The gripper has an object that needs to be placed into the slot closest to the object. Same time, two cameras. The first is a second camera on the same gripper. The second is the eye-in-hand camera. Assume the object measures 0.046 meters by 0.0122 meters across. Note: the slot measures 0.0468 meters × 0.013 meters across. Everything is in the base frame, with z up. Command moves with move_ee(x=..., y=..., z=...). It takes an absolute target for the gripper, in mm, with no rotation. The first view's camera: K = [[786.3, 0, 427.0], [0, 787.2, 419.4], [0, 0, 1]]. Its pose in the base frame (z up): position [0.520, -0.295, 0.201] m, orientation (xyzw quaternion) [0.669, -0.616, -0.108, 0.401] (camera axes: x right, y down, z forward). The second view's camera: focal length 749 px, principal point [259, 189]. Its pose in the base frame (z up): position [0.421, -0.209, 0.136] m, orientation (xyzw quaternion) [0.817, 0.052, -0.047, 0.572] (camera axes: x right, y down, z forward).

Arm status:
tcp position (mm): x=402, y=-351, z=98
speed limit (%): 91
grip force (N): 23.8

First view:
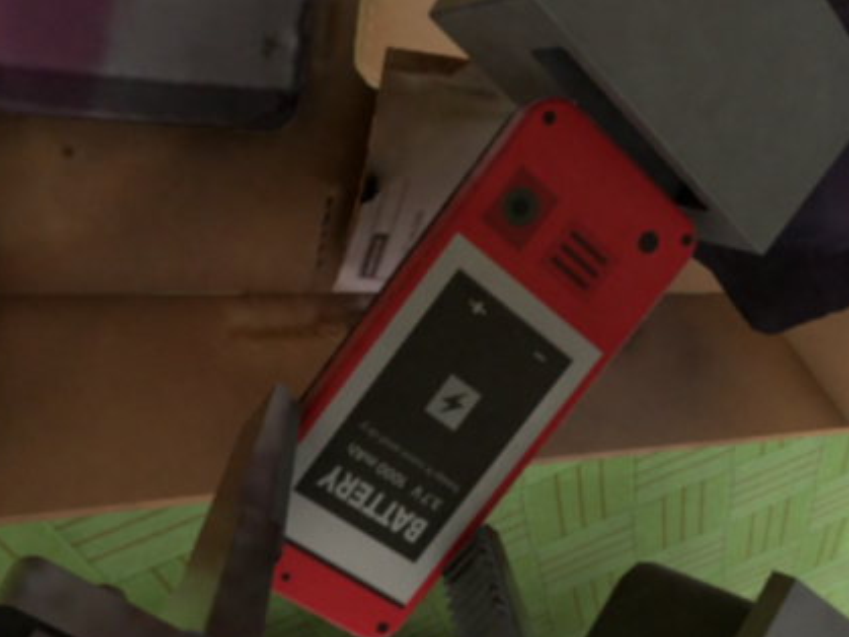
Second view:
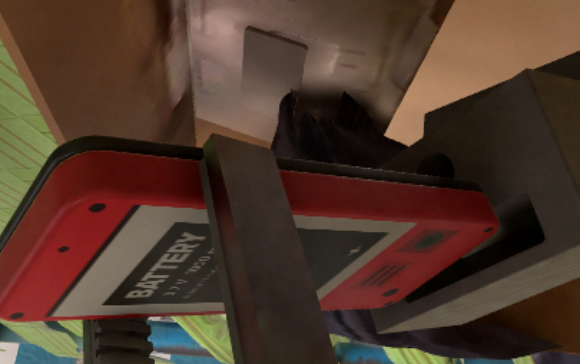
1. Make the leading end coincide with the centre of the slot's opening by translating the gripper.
move_ee(x=408, y=-348, z=99)

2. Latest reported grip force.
23.8 N
